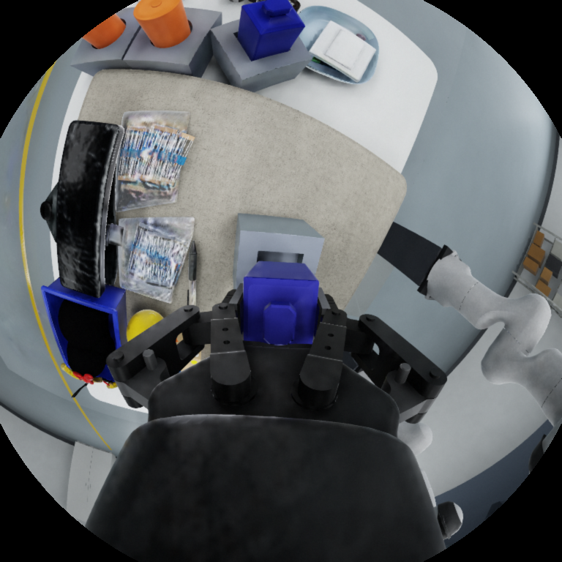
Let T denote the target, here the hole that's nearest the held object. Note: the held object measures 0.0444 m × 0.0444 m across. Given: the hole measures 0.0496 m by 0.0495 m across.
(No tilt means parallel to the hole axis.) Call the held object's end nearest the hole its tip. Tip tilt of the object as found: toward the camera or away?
As found, the tip is tilted 23° away from the camera.
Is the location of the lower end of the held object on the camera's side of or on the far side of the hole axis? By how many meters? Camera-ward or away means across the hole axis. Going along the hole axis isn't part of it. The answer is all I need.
camera's side, 0.005 m
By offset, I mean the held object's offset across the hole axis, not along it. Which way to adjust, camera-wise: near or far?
Far.
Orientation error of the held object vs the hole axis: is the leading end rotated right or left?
right
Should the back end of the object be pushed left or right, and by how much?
Right, 5°
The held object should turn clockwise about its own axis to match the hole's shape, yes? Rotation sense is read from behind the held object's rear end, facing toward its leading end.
yes
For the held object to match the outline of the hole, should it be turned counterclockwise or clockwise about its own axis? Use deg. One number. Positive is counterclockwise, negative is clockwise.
-4
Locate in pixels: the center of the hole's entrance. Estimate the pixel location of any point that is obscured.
(277, 273)
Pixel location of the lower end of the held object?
(280, 285)
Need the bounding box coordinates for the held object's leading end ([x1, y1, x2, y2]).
[256, 260, 305, 308]
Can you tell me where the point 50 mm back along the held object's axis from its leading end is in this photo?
(279, 301)
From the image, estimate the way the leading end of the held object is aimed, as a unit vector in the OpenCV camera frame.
[0.01, -0.21, 0.98]
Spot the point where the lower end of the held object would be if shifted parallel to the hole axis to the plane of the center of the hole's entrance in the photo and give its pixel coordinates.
(274, 270)
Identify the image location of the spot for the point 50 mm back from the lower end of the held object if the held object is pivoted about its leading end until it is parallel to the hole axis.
(294, 319)
